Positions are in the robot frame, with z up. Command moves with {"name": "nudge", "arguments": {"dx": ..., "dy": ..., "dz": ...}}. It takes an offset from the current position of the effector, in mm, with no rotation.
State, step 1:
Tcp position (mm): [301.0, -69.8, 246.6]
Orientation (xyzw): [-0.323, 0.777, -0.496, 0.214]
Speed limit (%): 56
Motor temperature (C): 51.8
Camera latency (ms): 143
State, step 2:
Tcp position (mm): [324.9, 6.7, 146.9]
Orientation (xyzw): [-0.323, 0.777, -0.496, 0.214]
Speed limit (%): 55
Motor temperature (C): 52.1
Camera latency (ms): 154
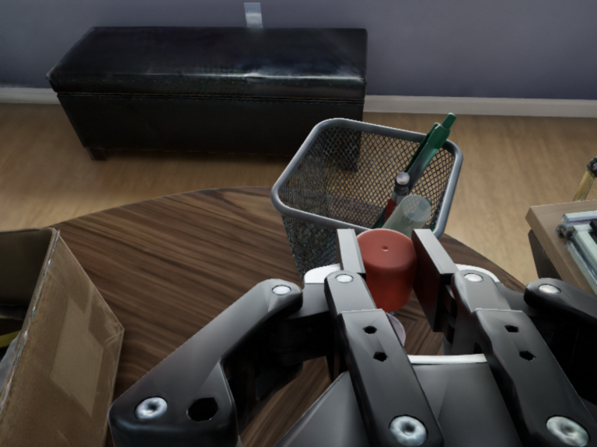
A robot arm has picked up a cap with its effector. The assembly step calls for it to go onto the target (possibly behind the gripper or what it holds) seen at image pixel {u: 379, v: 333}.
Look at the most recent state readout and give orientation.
[-0.323, 0.777, -0.496, 0.214]
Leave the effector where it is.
{"name": "nudge", "arguments": {"dx": 0.0, "dy": 0.0, "dz": 0.0}}
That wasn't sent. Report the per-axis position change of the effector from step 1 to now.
[23.9, 76.5, -99.7]
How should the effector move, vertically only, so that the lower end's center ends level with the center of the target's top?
{"name": "nudge", "arguments": {"dx": 0.0, "dy": 0.0, "dz": -34.3}}
